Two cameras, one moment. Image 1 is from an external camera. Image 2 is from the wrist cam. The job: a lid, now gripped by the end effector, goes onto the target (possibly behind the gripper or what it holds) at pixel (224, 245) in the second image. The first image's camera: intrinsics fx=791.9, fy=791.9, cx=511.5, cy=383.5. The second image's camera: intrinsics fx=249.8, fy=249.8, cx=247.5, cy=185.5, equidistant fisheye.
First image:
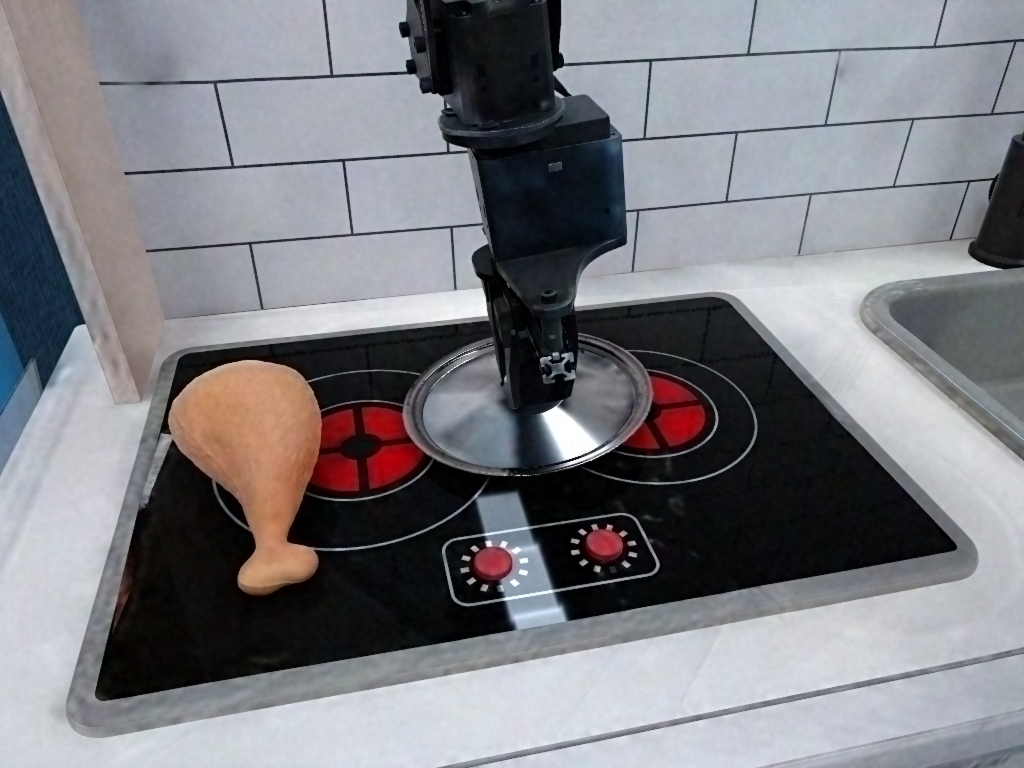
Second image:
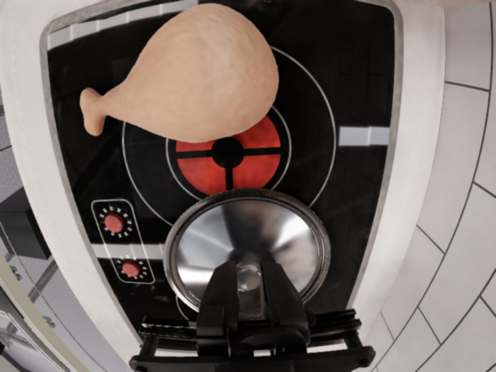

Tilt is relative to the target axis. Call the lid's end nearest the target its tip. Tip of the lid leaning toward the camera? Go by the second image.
No

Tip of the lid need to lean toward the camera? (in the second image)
Yes

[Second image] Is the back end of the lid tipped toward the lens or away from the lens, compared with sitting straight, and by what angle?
Toward the lens, 6°

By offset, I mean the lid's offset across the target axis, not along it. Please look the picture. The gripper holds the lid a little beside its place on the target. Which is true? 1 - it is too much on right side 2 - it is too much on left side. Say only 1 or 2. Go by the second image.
1

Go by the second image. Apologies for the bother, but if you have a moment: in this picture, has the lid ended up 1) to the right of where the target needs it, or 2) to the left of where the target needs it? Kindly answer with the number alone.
1

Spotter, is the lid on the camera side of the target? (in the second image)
No

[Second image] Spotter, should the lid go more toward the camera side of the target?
Yes
